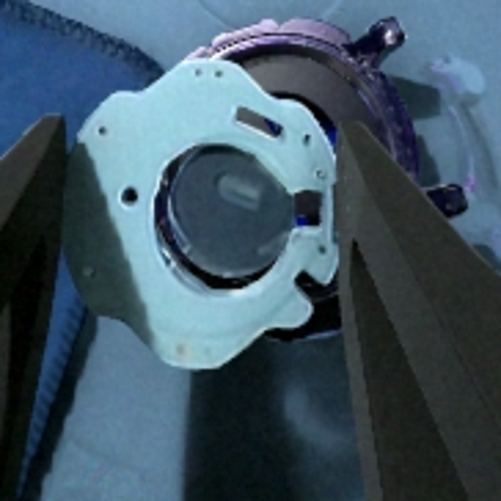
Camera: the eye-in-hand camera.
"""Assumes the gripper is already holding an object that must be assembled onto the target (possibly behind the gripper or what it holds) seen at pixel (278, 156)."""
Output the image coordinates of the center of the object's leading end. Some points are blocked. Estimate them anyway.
(201, 202)
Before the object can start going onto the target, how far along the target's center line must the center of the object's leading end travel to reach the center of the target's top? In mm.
Unclear from nearly end-on: roughly 23 to 39 mm. A side view would help.
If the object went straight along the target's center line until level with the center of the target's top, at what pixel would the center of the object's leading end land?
(239, 225)
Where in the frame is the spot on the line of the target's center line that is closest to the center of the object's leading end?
(252, 117)
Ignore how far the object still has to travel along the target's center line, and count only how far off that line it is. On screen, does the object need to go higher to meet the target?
Yes
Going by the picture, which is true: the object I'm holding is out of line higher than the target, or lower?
lower
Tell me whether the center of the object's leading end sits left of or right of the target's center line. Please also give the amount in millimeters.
left, 7.4 mm
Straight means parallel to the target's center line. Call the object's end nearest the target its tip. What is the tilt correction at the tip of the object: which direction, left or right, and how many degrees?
Right, 9°
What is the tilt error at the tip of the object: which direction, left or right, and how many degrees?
Left, 9°
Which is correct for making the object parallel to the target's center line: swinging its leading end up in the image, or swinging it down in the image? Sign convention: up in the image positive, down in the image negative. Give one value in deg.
-14
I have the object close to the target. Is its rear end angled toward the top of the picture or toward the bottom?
Bottom
